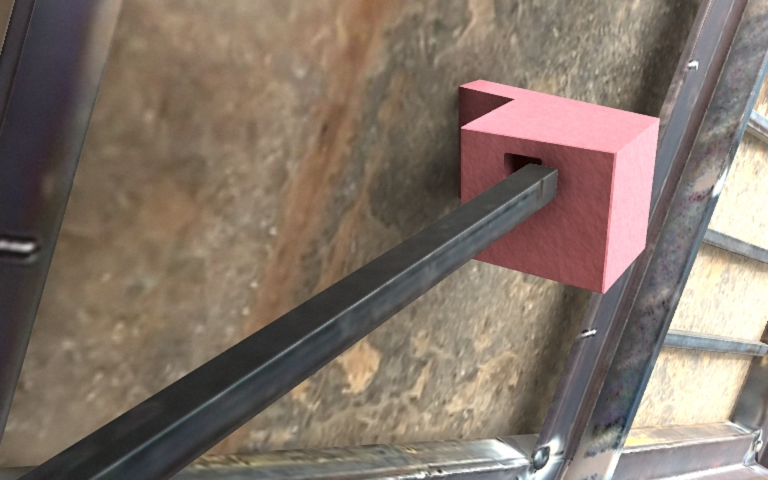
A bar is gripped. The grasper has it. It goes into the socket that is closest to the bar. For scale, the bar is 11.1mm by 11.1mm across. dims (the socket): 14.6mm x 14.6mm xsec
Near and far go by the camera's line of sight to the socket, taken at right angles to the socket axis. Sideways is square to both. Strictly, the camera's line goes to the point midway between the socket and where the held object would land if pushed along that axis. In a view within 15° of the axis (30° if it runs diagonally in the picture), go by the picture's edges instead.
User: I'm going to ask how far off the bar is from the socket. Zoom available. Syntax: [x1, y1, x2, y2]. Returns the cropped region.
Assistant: [450, 110, 610, 270]
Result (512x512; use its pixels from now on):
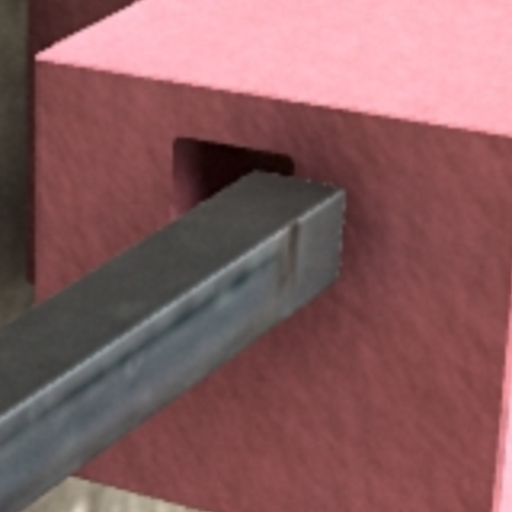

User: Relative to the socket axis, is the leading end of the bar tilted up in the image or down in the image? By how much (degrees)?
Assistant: down, 1°

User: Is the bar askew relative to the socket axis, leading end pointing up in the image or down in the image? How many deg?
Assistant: down, 1°

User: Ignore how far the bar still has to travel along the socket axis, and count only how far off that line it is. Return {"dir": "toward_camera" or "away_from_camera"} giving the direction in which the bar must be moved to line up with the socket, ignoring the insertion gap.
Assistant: {"dir": "away_from_camera"}

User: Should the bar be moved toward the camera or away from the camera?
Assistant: away from the camera

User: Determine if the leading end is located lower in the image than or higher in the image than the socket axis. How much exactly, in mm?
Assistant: lower, 5.7 mm

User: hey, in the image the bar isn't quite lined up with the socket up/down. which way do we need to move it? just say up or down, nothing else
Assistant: up
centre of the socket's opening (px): [230, 208]
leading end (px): [296, 225]
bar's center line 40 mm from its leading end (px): [112, 348]
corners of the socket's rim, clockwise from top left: [173, 134], [294, 156], [288, 281], [169, 257]
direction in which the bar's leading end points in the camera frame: [0.59, -0.35, 0.72]
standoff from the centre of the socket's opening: 1.7 mm
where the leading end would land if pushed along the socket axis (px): [303, 220]
